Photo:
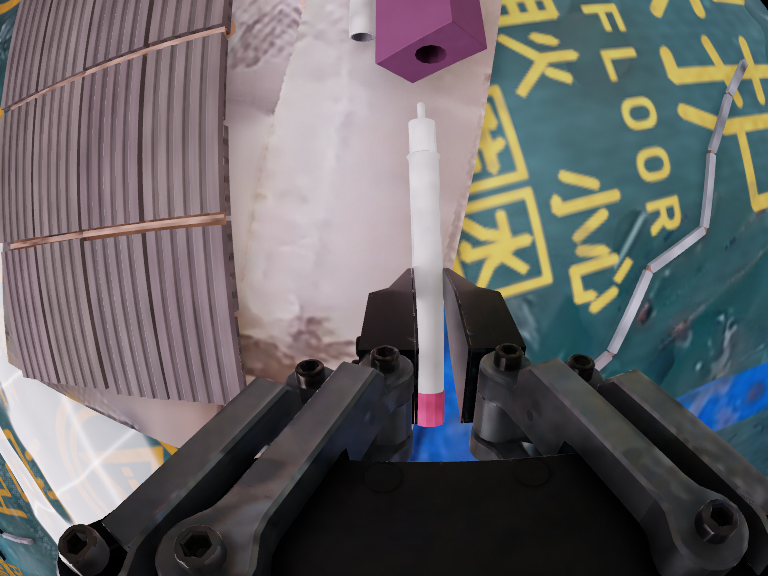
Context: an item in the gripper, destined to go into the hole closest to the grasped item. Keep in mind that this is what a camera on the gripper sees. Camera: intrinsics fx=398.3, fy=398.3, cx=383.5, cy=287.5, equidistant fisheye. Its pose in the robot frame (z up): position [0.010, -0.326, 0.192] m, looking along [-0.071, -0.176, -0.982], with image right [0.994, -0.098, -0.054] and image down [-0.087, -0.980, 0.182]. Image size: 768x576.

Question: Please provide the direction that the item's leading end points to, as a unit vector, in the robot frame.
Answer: [0.06, 0.98, -0.17]
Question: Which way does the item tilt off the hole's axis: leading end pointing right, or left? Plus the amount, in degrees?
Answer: Left, 1°
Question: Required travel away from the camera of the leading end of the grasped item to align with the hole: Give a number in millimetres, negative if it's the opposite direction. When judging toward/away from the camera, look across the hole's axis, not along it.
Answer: 2.9
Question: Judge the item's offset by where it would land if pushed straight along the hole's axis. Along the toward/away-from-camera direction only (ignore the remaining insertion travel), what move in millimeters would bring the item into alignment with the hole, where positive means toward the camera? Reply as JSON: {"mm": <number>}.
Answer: {"mm": -2.9}
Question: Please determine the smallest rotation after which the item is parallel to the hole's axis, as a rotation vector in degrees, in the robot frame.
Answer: [-5, 0, -1]
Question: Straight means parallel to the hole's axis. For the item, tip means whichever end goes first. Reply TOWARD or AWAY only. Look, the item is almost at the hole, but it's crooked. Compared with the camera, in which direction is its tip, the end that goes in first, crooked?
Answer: TOWARD
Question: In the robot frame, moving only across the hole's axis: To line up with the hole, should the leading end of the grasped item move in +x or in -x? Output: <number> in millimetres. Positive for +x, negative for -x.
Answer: 4.9
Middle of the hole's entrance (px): [430, 54]
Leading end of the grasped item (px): [420, 102]
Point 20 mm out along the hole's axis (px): [433, 96]
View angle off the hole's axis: 53°
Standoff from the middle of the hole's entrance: 24.4 mm
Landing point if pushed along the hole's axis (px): [418, 50]
